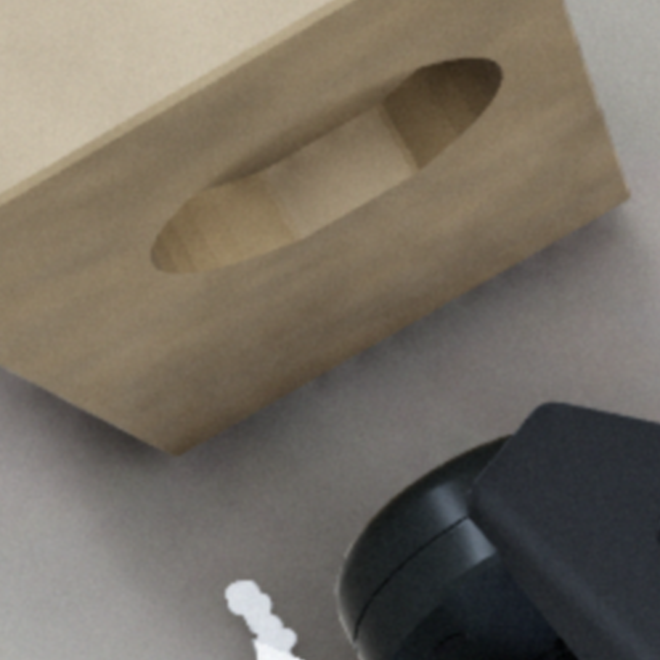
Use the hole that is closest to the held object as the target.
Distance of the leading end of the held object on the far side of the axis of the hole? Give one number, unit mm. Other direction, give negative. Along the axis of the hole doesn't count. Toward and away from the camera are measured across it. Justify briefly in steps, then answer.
Leading end at (461, 504), hole at (328, 169)
Gap along the axis ≈ 28.5 mm
Pushed straight in, it lands at (312, 237)
Its miss has a component of 52.0 px to the far side
Scale that way ≈ 2.78 px/mm
Offset = 52.0 / 2.78 = 18.7 mm
Final answer: 18.7
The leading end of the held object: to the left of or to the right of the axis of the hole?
Left
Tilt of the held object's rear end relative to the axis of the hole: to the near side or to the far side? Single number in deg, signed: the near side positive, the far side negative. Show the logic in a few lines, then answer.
If it were straight, the held object would be seen about 82° from end-on
It's seen about 66° from end-on
Its rear end leans 82 - 66 = 16° to the near side, so its leading end points to the far side
Final answer: 16
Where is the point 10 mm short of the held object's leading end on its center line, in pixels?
(514, 593)
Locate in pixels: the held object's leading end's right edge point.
(583, 432)
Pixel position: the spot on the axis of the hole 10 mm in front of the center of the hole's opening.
(383, 266)
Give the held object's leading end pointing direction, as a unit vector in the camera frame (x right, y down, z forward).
[-0.42, -0.73, 0.53]
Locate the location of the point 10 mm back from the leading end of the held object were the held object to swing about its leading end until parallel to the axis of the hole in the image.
(515, 601)
